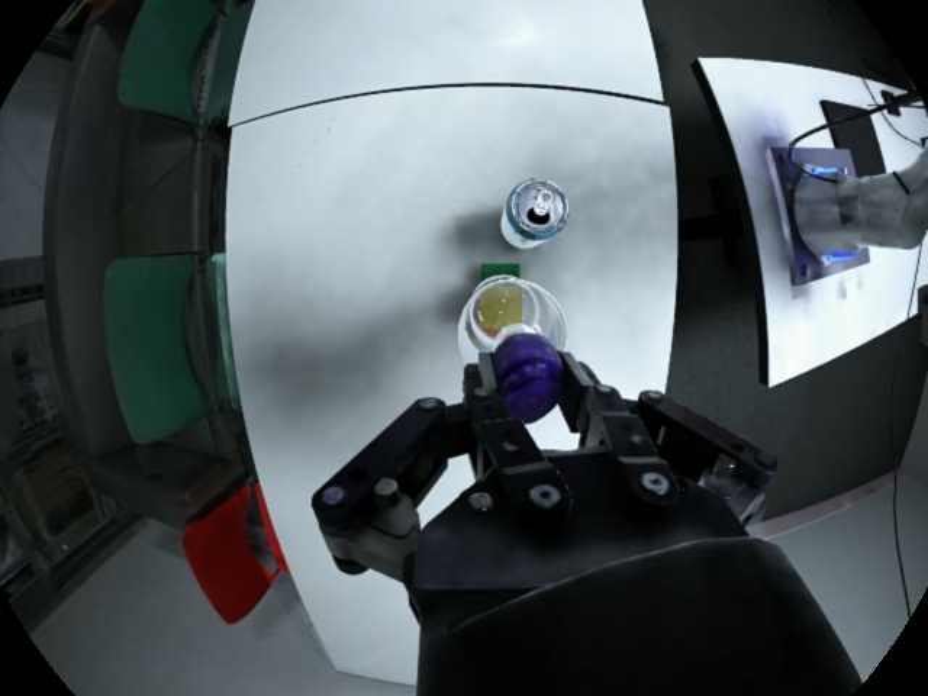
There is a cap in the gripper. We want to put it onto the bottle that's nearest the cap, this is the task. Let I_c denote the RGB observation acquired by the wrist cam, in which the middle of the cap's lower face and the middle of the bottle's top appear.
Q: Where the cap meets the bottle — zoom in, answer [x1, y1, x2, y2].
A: [450, 290, 600, 440]
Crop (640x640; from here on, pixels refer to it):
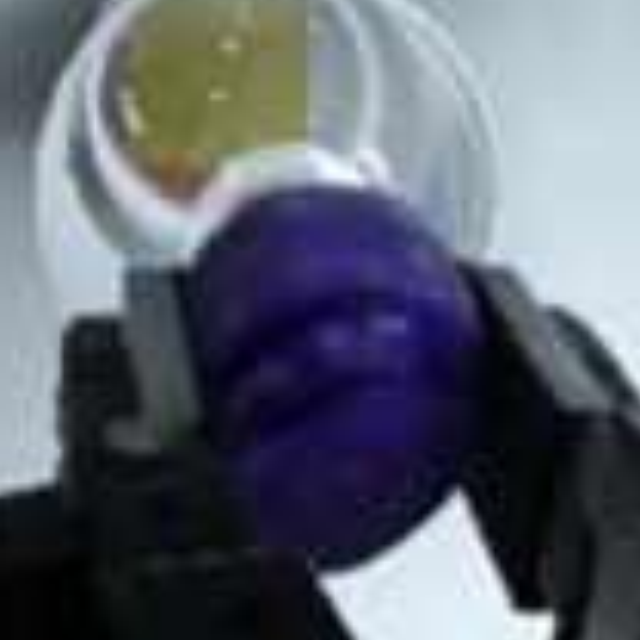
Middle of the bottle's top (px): [297, 277]
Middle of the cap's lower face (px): [317, 309]
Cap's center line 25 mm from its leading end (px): [355, 461]
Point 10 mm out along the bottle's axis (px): [304, 298]
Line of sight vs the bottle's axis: 14 degrees
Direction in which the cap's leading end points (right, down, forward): [-0.01, -0.55, 0.84]
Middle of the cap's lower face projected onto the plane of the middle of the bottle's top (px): [305, 276]
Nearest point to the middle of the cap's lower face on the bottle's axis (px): [309, 310]
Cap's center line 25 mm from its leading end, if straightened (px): [342, 379]
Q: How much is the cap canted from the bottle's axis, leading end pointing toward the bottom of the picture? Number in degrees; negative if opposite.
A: -20
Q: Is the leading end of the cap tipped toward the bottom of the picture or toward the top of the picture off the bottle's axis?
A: Up
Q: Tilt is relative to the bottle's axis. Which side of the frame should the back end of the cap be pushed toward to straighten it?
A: Left
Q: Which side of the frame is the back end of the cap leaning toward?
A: Right
